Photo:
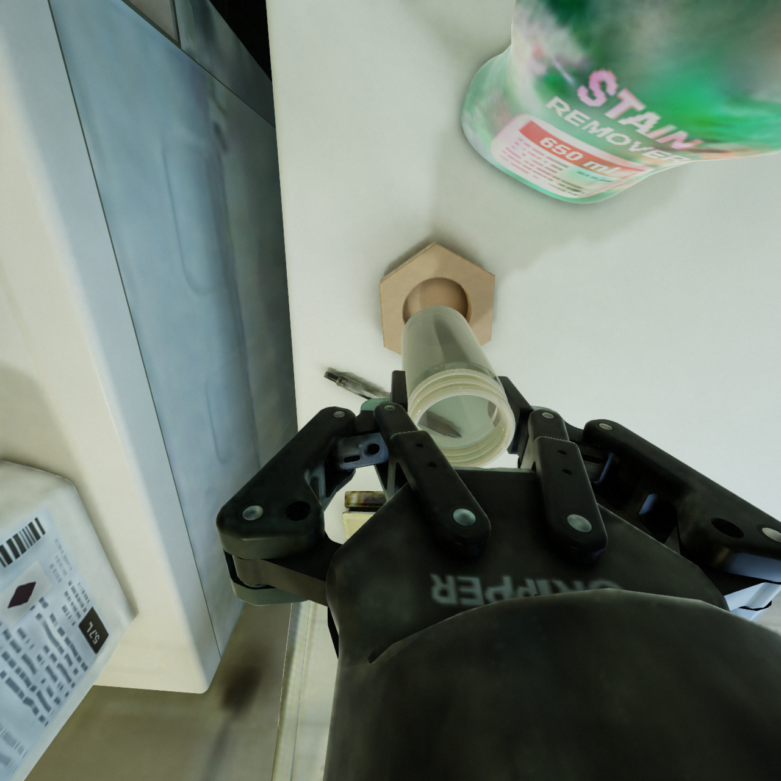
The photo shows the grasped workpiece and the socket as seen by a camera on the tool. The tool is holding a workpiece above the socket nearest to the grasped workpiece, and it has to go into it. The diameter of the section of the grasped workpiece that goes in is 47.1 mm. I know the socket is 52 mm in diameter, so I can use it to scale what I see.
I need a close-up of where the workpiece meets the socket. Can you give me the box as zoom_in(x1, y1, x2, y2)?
zoom_in(320, 240, 550, 470)
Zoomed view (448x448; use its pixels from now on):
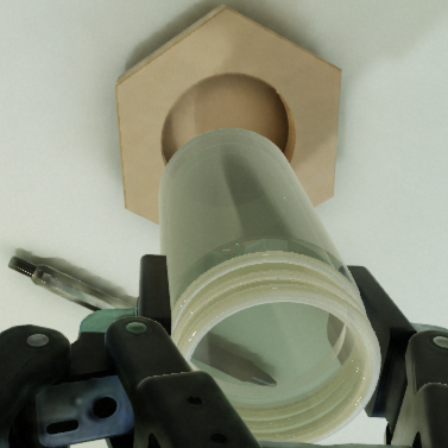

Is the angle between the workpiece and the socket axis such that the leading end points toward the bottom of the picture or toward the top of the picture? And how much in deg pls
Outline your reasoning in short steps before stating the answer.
Leading end at [225, 191]
50 mm back along its center line: [242, 255]
If it were straight, that would be at [241, 242]
The difference has a component of 13.5 px toward the bottom of the picture
At about 3.28 px/mm, that's 13.5 / 3.28 = 4.1 mm
Its rear end leans asin(4.1 / 50) = 5° that way, so its leading end points toward the top of the picture
Answer: 5° up

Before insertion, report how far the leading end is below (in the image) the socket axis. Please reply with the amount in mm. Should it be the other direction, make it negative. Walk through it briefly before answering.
Leading end at [225, 191], socket at [227, 142]
Gap along the axis ≈ 29.3 mm
Pushed straight in, it lands at [218, 170]
Its miss has a component of 27.5 px toward the bottom of the picture
Scale that way ≈ 2.54 px/mm
Offset = 27.5 / 2.54 = 10.8 mm
Answer: 10.8

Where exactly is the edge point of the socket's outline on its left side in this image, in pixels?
[160, 142]

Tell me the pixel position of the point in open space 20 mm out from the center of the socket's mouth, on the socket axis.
[233, 155]

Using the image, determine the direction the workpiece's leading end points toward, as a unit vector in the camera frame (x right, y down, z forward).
[0.02, -0.50, 0.86]
